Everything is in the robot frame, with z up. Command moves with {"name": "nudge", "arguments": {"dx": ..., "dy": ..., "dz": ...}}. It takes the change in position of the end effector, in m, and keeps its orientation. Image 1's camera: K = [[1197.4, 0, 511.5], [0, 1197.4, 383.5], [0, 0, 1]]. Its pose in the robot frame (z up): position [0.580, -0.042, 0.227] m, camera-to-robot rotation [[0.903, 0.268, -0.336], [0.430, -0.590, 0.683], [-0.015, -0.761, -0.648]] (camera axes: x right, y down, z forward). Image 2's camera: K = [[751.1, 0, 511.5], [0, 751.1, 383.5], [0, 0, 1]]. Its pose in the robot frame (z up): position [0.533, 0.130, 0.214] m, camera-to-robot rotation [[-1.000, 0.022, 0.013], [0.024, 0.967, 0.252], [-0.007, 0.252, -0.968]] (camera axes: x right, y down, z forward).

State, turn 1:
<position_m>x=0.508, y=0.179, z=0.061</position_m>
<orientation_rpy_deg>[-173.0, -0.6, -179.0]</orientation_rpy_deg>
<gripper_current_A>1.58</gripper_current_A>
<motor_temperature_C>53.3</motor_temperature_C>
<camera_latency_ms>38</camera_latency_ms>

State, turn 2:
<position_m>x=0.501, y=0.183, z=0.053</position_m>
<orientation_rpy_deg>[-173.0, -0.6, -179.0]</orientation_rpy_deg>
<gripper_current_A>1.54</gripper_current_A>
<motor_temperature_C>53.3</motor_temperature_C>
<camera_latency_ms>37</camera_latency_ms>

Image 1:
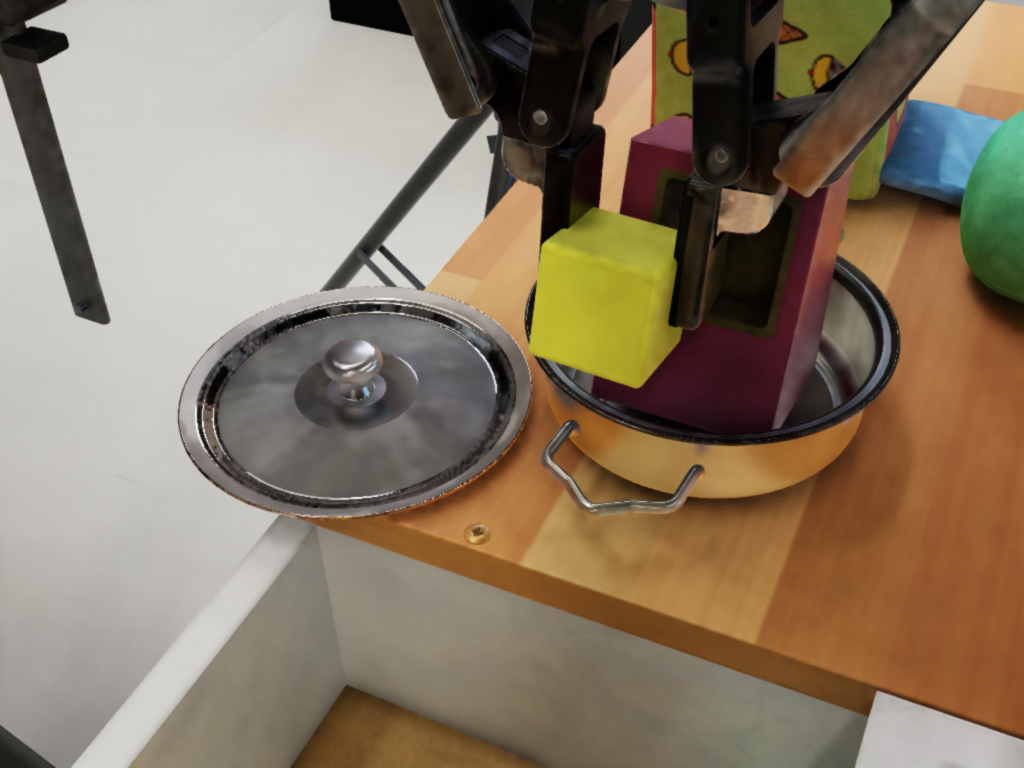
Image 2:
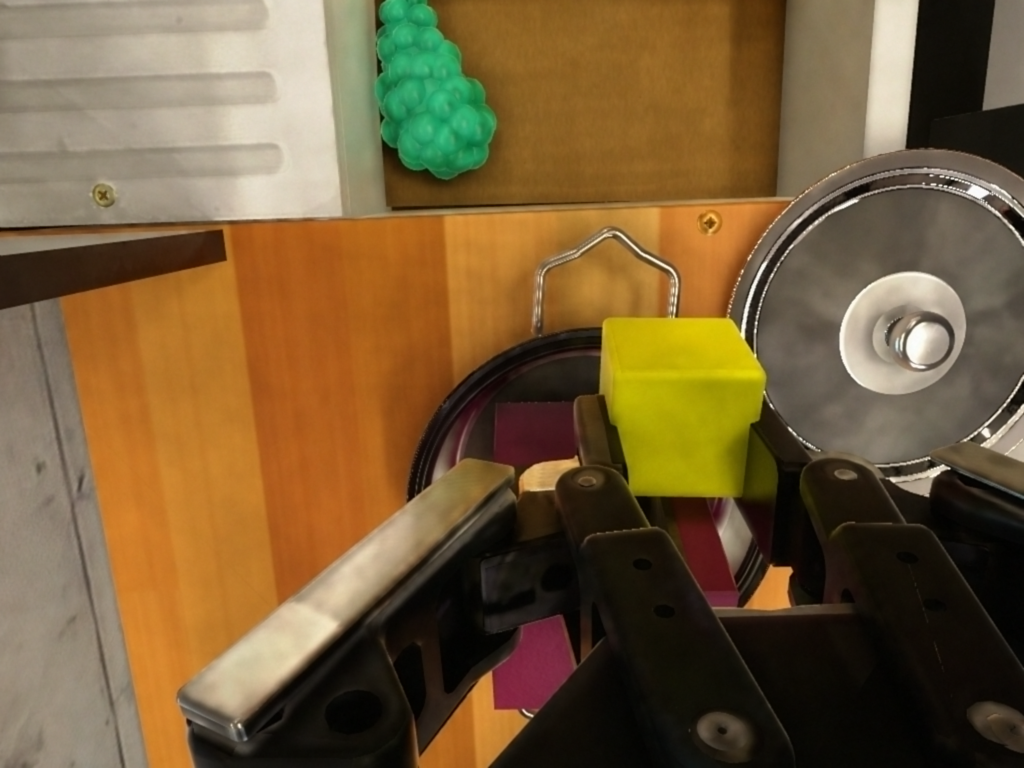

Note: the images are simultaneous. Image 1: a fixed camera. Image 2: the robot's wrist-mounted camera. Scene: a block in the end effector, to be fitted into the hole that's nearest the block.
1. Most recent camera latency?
37 ms
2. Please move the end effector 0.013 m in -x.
{"name": "nudge", "arguments": {"dx": -0.013, "dy": 0.000, "dz": 0.000}}
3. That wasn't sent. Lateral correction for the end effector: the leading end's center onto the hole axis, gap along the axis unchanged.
{"name": "nudge", "arguments": {"dx": 0.017, "dy": 0.002, "dz": 0.007}}
